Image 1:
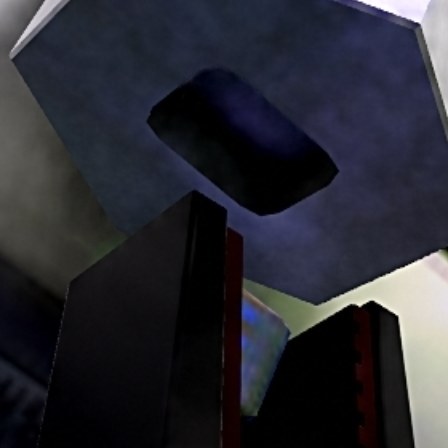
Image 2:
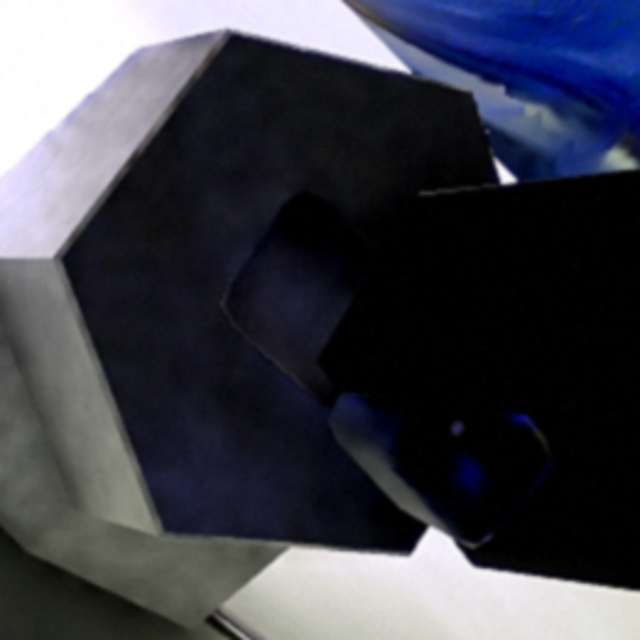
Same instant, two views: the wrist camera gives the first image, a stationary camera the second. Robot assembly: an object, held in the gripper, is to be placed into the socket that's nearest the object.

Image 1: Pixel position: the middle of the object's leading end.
[219, 297]
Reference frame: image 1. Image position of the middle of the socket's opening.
[241, 146]
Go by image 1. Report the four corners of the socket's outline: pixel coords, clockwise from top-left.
[136, 120], [217, 55], [350, 172], [261, 223]
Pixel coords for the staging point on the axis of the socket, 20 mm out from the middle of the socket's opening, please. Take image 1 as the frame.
[181, 270]
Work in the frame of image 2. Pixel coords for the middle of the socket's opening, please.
[325, 302]
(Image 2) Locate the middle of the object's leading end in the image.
[407, 423]
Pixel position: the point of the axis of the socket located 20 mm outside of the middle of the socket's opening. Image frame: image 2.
[421, 307]
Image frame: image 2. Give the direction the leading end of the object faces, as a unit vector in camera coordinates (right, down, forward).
[-0.52, -0.21, 0.83]
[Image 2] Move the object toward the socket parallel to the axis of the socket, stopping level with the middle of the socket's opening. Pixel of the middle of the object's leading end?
[341, 413]
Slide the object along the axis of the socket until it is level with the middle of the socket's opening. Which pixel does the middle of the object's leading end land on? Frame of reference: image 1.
[256, 214]
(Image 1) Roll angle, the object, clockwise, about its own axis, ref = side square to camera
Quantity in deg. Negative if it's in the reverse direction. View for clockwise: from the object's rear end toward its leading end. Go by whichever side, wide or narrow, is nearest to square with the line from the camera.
29
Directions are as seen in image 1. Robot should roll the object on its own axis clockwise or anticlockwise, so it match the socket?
anticlockwise
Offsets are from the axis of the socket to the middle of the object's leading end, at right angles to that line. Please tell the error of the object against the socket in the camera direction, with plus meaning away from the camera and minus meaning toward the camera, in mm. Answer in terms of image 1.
+10.9 mm
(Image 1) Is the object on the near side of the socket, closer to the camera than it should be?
No
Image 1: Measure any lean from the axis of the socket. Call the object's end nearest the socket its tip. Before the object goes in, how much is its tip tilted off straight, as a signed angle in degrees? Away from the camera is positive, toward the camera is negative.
-9°
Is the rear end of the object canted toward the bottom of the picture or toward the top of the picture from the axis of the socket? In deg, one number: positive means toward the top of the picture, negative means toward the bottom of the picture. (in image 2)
-9
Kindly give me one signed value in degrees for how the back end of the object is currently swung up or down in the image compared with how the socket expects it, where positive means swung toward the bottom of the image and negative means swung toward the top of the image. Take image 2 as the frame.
+9°
